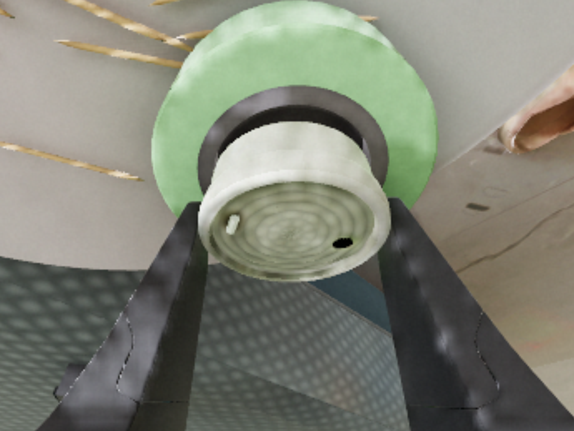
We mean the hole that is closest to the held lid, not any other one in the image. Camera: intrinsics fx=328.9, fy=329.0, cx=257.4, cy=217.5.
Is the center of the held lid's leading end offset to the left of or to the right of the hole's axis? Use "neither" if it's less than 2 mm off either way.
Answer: neither

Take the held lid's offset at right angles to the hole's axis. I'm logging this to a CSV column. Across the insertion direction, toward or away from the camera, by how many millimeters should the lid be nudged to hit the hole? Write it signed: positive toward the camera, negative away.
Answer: -5

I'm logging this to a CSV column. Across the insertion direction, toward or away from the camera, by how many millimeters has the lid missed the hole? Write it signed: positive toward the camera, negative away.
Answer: 5

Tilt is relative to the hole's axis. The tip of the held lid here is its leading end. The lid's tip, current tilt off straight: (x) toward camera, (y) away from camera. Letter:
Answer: x

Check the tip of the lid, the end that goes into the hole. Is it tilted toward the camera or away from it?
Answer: Toward the camera

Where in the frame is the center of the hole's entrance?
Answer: (291, 179)

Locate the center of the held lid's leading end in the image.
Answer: (290, 185)

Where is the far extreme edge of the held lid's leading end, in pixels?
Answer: (294, 230)

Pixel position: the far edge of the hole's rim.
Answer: (295, 232)

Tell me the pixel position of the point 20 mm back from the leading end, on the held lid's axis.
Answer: (292, 239)

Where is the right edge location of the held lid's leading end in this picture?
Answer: (369, 179)

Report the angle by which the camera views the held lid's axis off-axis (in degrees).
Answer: 47 deg

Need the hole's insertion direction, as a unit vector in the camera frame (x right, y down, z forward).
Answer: [0.02, -0.69, 0.72]

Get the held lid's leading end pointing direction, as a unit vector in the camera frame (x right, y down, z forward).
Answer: [0.03, -0.79, 0.61]

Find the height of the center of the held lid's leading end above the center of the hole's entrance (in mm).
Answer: 9 mm

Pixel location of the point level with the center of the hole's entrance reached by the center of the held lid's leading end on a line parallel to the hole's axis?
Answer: (288, 168)

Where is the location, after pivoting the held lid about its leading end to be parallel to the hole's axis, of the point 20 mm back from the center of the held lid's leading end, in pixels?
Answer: (293, 232)
